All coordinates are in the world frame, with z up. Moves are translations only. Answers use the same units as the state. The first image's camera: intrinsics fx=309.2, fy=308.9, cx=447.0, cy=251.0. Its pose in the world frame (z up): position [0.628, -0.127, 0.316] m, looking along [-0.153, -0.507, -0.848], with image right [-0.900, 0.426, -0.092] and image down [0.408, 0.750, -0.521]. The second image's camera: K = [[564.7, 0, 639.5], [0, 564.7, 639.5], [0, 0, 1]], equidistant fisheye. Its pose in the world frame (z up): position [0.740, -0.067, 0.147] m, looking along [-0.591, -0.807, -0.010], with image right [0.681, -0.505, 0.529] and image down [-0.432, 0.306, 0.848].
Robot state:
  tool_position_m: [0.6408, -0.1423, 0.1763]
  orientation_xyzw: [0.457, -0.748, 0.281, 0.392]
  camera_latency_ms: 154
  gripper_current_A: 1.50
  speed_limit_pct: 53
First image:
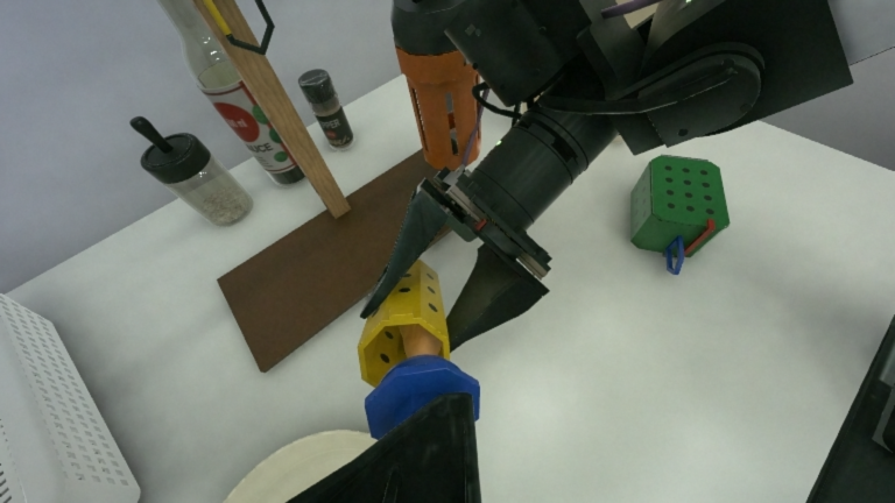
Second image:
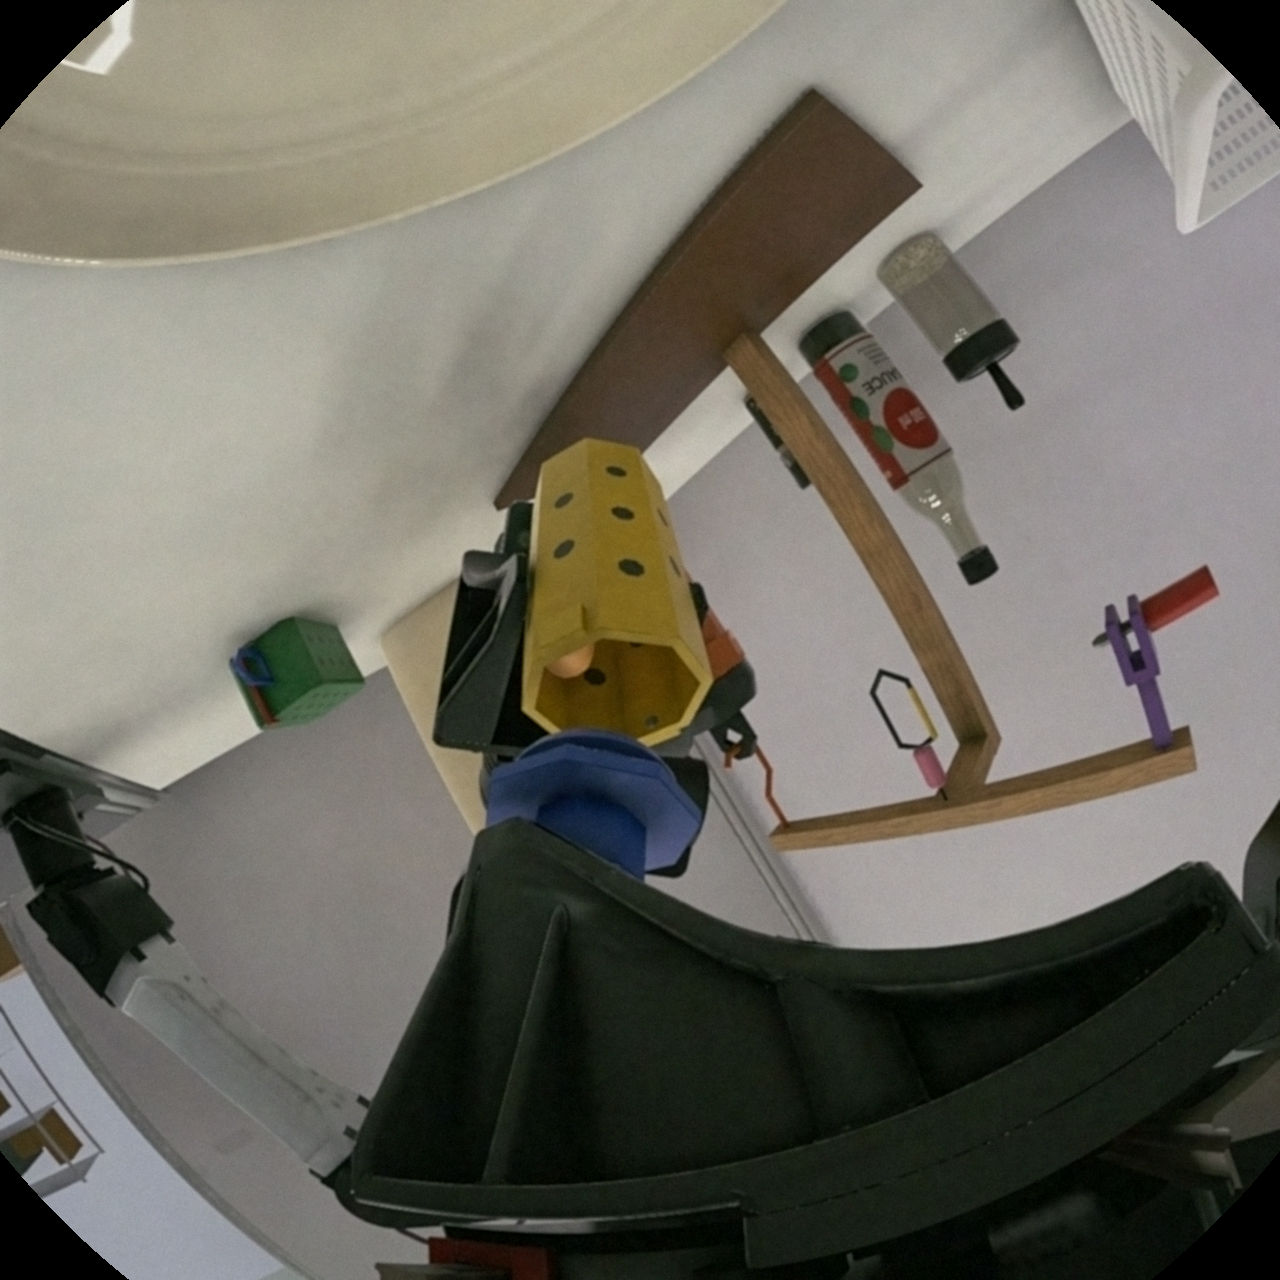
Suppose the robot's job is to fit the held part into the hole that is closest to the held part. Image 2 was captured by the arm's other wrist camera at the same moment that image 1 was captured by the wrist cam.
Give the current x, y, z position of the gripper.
[0.6408, -0.1423, 0.1763]
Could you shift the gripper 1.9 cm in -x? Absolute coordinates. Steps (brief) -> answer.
Now at [0.6408, -0.1423, 0.1763]
Move by [-0.0190, 0.0000, 0.0000]
x: 0.6408 - 0.0190 = 0.6218
y: -0.1423 + 0.0000 = -0.1423
z: 0.1763 + 0.0000 = 0.1763
Answer: [0.6218, -0.1423, 0.1763]
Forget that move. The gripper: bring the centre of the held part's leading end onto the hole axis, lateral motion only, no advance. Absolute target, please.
[0.6490, -0.1447, 0.1767]
